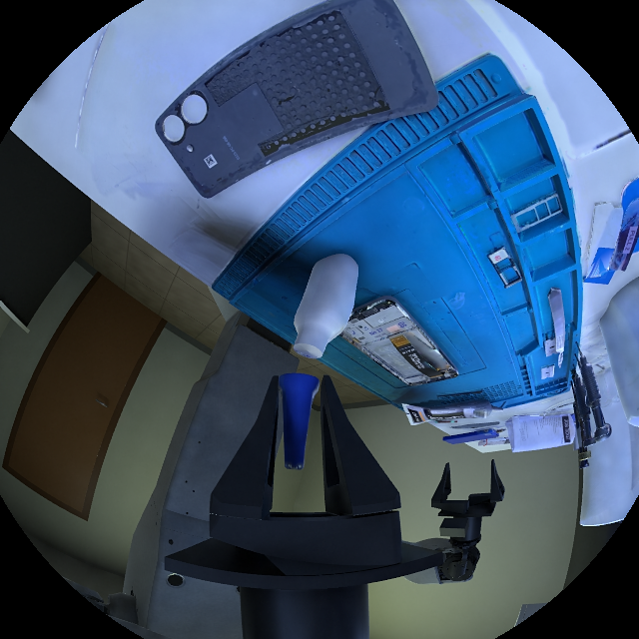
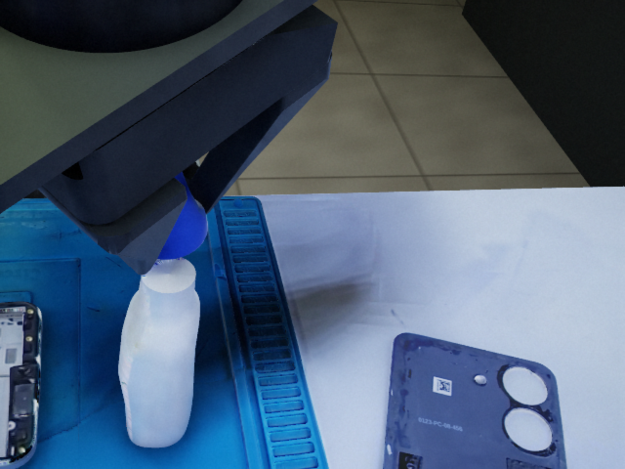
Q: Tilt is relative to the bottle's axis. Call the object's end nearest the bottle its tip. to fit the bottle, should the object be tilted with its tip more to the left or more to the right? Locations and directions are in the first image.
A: right
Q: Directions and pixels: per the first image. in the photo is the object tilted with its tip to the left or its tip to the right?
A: left
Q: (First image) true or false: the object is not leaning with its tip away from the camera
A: true
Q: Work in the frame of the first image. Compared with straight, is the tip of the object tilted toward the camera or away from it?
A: The tip is tilted 2° toward the camera.
